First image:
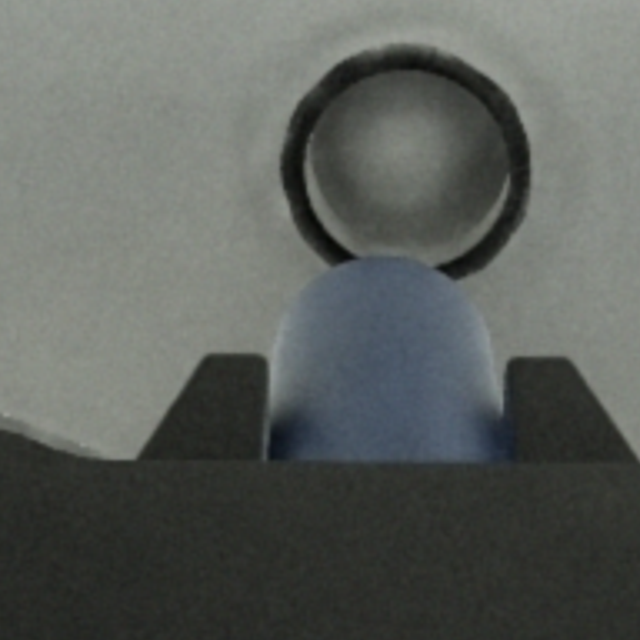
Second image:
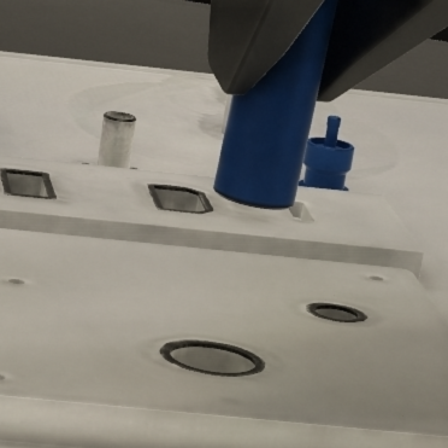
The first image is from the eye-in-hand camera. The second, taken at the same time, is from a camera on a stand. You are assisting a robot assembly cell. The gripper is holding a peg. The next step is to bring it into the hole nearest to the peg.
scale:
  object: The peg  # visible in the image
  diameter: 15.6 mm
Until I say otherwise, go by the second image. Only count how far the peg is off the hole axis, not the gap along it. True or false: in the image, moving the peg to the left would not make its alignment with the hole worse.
True

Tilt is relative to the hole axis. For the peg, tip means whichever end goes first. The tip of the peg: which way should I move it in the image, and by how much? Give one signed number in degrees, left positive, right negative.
-3°

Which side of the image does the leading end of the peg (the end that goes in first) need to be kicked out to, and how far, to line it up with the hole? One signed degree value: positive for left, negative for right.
-3°

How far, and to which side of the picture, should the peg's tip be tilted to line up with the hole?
3° to the right

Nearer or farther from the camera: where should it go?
farther
